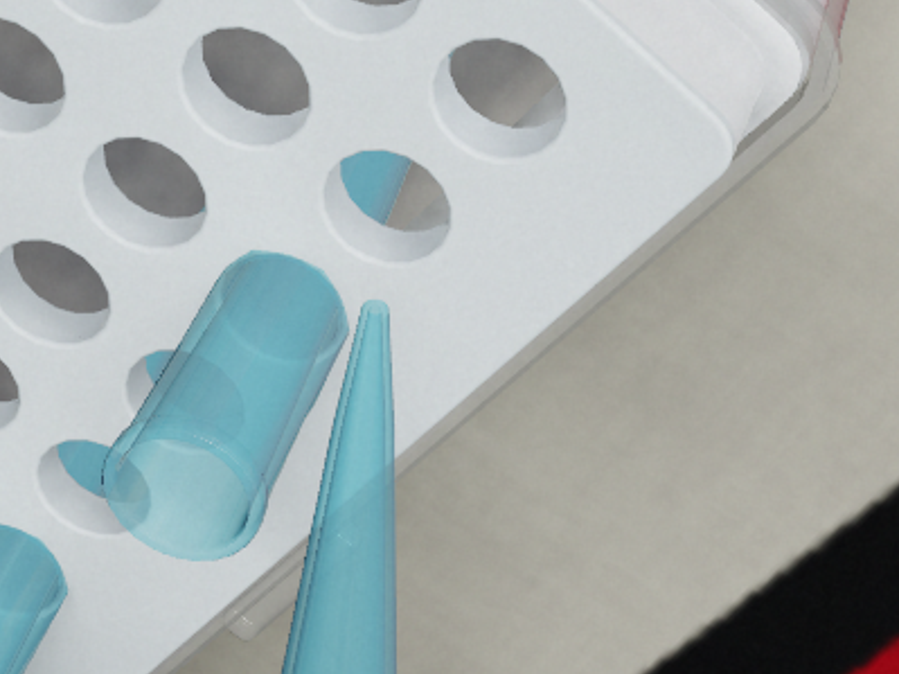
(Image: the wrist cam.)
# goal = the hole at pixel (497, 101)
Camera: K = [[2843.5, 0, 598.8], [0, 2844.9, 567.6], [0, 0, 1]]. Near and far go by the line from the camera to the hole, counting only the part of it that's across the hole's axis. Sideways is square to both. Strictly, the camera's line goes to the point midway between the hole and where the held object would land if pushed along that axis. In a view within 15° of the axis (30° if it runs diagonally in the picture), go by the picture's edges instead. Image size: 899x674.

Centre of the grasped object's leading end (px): x=375, y=309
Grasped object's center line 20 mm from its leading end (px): x=347, y=589
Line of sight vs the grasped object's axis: 43°
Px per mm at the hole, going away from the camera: 15.2
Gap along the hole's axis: 15.1 mm
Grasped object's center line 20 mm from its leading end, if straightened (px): x=263, y=537
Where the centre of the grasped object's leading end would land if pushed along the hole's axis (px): x=445, y=166

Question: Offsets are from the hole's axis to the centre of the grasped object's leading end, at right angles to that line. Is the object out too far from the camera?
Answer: Yes

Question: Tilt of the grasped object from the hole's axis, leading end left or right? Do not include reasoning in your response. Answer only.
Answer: Left

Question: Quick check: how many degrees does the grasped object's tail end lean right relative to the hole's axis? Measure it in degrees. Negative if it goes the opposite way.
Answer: 14

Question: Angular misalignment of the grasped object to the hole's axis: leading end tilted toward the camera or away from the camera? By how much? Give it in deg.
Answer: Toward, 4°

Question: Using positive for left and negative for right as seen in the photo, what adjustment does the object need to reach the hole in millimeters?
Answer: -1.1 mm

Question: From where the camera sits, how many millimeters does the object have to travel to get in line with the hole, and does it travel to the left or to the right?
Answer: 1.1 mm, to the right
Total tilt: 14°
